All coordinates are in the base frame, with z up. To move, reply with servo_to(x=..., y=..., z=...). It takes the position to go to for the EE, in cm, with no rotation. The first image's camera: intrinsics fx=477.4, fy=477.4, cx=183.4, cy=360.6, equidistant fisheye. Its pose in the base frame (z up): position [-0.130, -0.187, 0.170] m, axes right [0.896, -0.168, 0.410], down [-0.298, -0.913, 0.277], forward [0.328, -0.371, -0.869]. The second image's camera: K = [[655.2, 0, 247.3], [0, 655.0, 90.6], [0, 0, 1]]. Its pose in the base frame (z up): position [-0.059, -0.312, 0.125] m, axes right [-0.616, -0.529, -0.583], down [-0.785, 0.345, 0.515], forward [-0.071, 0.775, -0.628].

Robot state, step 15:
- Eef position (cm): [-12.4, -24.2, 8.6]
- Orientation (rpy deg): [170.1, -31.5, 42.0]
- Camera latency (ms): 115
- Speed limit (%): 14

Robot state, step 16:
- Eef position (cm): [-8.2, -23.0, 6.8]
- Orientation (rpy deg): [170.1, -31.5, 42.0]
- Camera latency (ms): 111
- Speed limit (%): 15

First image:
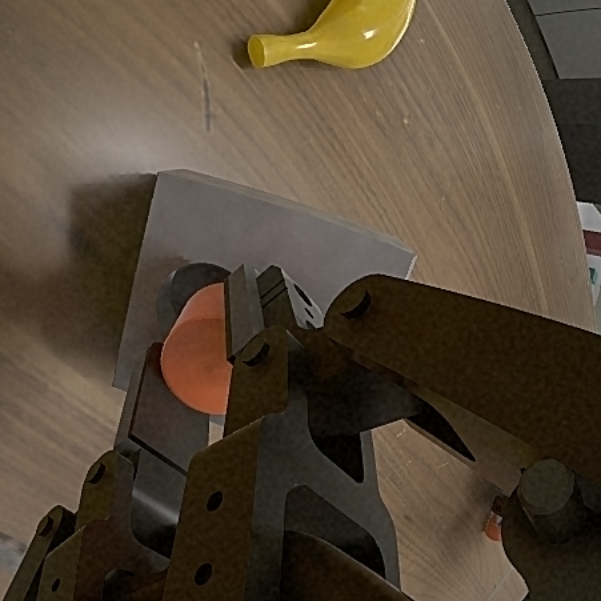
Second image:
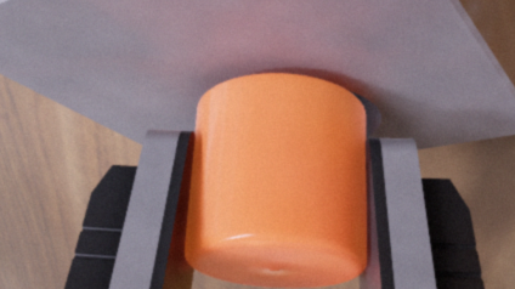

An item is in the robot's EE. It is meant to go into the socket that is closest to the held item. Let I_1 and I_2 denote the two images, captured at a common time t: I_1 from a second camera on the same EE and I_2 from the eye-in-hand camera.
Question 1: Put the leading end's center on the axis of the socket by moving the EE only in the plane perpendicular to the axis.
servo_to(x=-8.7, y=-22.5, z=6.4)
